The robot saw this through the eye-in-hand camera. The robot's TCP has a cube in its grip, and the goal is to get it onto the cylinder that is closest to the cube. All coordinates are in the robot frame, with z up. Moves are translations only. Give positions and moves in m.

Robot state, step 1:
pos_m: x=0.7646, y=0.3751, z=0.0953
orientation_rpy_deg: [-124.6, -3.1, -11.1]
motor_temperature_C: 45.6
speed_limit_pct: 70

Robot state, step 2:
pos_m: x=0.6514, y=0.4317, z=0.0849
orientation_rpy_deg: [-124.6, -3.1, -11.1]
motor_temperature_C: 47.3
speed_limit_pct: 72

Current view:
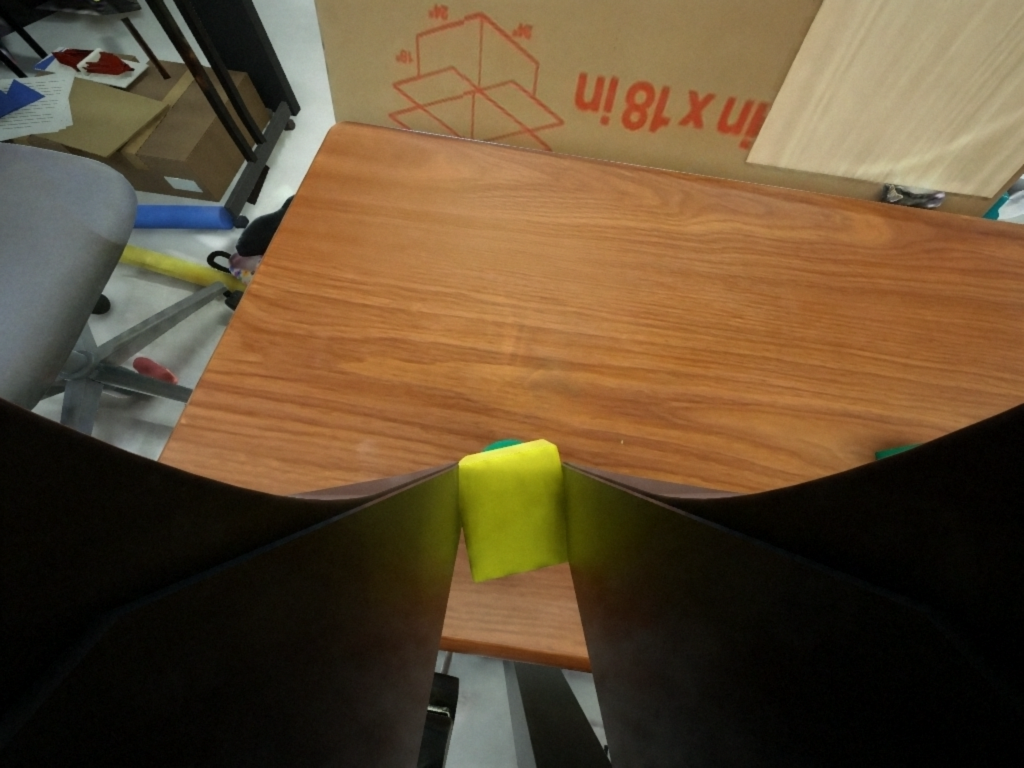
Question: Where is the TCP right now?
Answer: x=0.6514, y=0.4317, z=0.0849

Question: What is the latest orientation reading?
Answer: [-124.6, -3.1, -11.1]

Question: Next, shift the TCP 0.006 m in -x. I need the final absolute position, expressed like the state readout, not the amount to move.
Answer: x=0.6454, y=0.4317, z=0.0849
